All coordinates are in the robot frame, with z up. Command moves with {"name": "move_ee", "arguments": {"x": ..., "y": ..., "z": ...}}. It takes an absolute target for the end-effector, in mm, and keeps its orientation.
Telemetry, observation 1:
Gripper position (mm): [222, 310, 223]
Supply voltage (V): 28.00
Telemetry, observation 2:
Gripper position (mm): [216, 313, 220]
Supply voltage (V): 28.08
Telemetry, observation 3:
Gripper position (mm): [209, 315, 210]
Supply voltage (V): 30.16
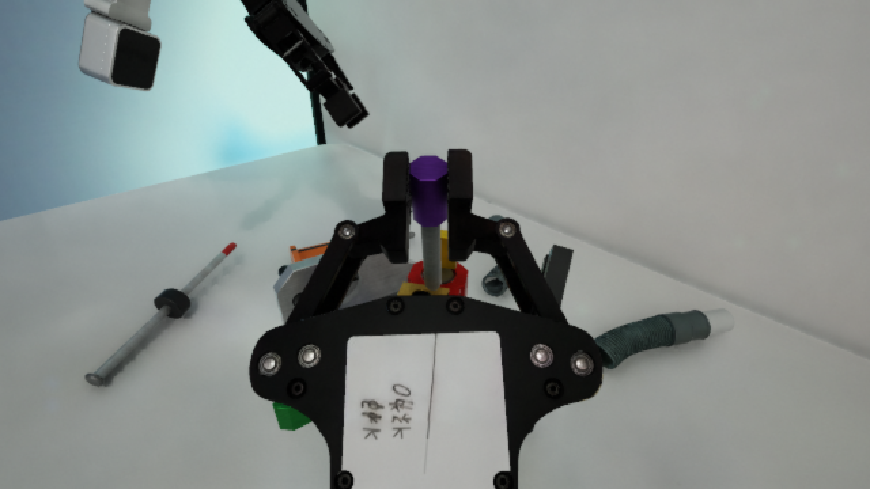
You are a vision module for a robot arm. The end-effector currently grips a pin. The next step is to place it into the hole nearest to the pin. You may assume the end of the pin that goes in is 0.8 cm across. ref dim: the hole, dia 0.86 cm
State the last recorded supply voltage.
30.16 V
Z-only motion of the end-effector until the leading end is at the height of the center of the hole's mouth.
{"name": "move_ee", "arguments": {"x": 209, "y": 315, "z": 206}}
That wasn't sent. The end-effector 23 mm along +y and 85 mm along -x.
{"name": "move_ee", "arguments": {"x": 124, "y": 338, "z": 210}}
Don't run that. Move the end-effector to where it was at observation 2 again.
{"name": "move_ee", "arguments": {"x": 216, "y": 313, "z": 220}}
